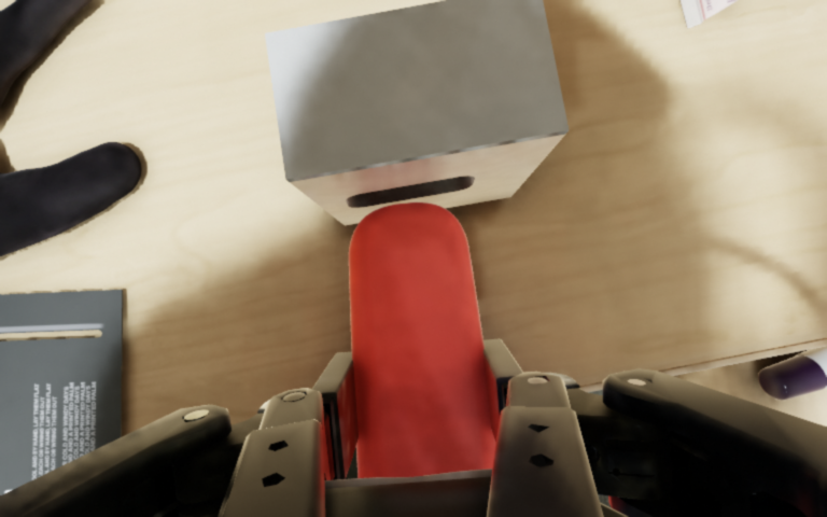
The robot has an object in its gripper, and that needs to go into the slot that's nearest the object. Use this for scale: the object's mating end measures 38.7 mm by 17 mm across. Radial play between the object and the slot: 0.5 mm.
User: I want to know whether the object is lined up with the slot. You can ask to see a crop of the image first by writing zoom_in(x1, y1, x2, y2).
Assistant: zoom_in(220, 57, 680, 517)
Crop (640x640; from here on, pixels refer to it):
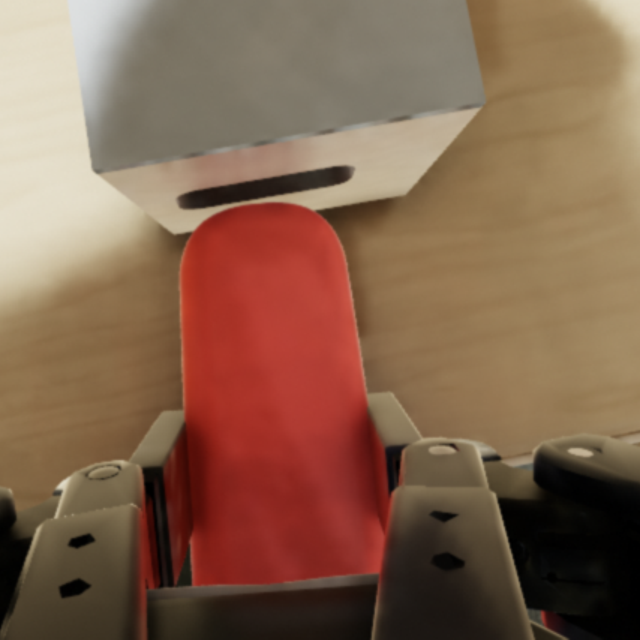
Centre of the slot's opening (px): (264, 188)
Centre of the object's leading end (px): (257, 208)
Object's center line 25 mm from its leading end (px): (267, 319)
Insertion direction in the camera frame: [-0.16, -0.98, 0.08]
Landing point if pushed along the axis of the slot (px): (254, 192)
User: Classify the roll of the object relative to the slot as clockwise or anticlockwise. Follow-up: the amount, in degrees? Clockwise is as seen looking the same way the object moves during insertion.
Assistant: Anticlockwise, 1°
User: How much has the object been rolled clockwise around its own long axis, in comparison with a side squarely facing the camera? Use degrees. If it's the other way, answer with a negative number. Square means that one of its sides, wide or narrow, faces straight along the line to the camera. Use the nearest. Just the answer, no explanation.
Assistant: -3
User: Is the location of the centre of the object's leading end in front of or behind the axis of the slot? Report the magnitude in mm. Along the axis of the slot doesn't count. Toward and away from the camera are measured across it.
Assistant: Behind, 2.4 mm
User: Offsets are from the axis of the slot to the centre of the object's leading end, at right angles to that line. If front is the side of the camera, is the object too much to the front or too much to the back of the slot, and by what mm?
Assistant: Too much to the back, 2.4 mm.
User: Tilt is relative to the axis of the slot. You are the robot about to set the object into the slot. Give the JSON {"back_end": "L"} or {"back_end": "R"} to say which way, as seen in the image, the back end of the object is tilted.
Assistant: {"back_end": "L"}
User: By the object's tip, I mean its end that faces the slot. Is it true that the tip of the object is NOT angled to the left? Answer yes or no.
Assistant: yes
